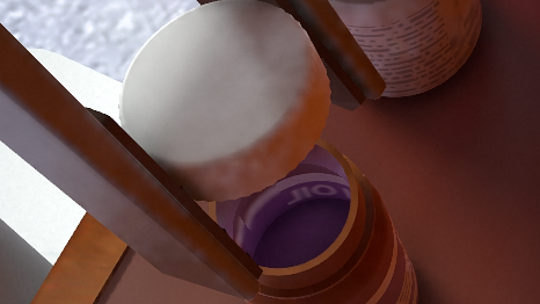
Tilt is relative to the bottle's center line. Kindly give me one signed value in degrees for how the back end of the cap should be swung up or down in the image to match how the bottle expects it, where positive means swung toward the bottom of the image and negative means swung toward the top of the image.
+11°

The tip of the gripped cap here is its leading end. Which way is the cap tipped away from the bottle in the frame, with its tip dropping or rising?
dropping

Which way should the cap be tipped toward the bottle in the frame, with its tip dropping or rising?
rising

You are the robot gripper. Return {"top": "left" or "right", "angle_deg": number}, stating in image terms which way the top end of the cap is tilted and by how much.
{"top": "left", "angle_deg": 6}

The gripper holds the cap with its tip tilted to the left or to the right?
The tip is tilted to the right.

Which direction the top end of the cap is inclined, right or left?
It is inclined to the left.

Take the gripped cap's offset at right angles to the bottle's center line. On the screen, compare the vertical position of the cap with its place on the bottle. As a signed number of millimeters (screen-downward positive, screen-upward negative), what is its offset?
-2.6 mm
